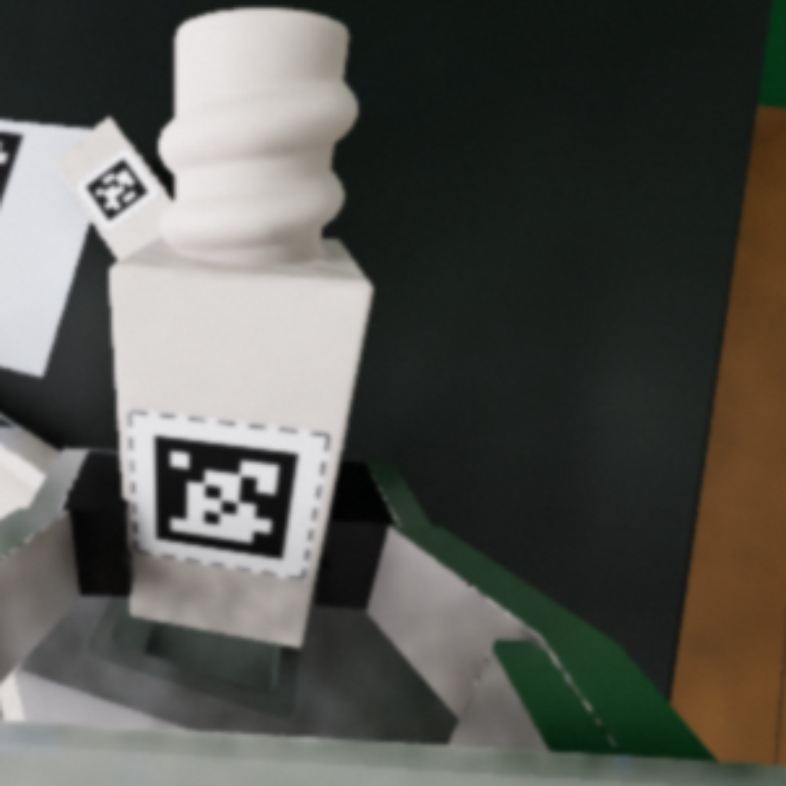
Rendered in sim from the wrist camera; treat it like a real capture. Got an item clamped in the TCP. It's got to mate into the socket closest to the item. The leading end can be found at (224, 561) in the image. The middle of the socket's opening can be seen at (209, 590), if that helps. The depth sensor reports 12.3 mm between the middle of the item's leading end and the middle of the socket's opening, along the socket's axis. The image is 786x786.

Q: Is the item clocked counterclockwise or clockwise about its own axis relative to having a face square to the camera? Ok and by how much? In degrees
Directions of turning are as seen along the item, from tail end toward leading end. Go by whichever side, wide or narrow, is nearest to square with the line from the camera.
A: 4° clockwise
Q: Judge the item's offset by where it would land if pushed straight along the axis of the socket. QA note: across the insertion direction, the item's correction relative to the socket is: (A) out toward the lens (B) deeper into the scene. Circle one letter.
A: B
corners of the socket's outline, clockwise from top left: (164, 519), (290, 549), (275, 694), (107, 641)
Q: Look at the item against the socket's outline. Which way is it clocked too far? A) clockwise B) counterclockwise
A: B
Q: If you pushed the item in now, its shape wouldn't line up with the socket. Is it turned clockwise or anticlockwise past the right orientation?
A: It's turned anticlockwise past it.
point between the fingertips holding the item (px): (223, 483)
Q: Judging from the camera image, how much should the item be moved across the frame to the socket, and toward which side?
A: 2.6 mm toward the left
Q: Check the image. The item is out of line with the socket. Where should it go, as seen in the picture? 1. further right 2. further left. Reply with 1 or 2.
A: 2
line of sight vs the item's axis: 40°
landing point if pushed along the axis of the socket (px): (220, 601)
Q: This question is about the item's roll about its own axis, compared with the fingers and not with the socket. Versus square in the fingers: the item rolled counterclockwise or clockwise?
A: clockwise
